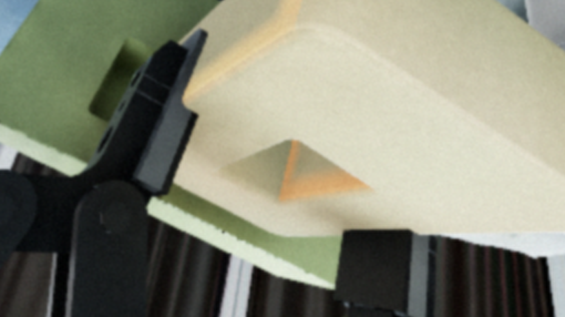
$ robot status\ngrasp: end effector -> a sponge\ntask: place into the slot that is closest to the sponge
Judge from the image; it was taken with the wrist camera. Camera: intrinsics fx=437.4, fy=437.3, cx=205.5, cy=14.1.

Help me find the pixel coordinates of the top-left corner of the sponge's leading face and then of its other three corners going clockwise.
[151, 73], [291, 153], [272, 235], [113, 153]

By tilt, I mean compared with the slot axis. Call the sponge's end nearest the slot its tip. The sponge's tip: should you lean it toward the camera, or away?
away

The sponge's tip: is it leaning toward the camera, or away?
toward

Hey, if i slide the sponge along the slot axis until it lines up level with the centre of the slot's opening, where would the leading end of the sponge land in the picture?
[206, 154]

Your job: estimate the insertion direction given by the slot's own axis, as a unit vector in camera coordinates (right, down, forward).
[-0.40, 0.37, 0.84]

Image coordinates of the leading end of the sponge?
[211, 153]

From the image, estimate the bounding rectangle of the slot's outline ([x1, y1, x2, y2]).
[86, 34, 280, 199]

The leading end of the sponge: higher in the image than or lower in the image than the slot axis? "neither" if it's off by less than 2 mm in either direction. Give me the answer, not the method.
lower

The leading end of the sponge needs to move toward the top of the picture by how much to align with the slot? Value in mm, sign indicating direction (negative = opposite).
+14

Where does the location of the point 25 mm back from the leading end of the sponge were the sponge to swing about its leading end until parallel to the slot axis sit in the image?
[245, 145]

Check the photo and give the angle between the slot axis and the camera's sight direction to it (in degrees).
24

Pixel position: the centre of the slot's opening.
[192, 116]

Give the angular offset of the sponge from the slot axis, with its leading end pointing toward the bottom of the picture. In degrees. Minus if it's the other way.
+1

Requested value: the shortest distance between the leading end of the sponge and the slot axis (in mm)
14
